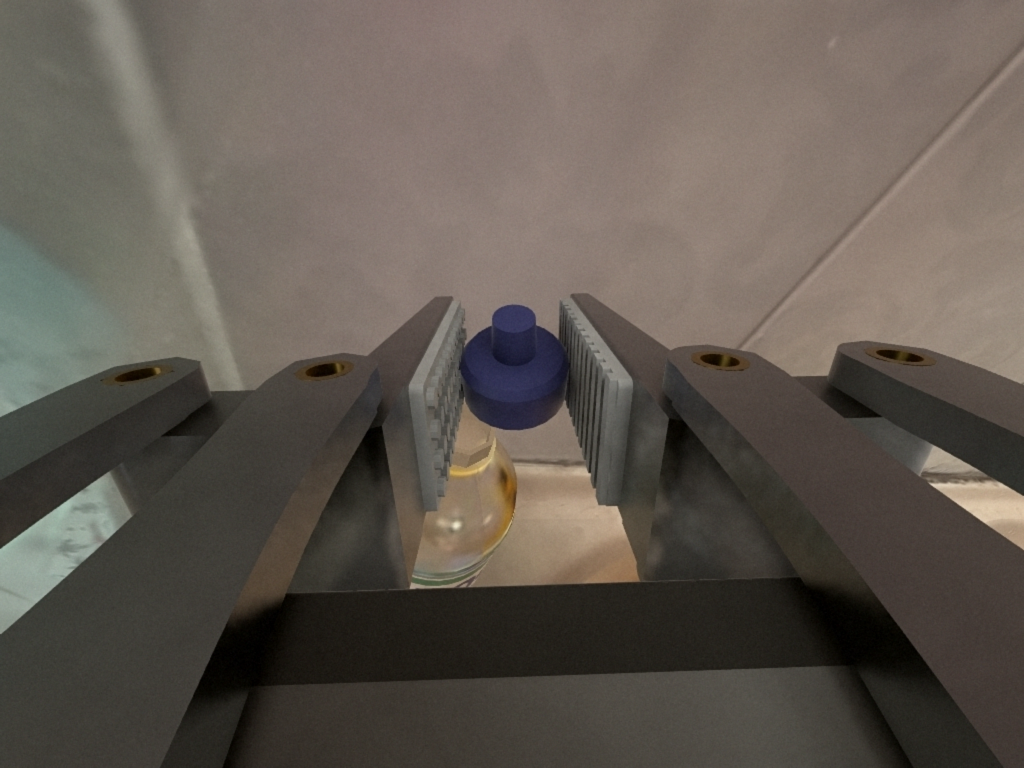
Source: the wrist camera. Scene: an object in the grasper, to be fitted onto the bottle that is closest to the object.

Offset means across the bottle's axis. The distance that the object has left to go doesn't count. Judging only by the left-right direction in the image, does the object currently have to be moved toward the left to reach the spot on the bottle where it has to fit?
Yes
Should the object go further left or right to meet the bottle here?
left
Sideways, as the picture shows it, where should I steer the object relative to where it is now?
Further left
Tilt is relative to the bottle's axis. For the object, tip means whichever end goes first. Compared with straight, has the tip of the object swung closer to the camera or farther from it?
farther
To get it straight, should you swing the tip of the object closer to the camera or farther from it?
closer
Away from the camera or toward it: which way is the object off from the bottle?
toward
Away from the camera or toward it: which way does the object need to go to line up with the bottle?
away
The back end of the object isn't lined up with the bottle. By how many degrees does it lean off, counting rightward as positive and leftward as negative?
-15°
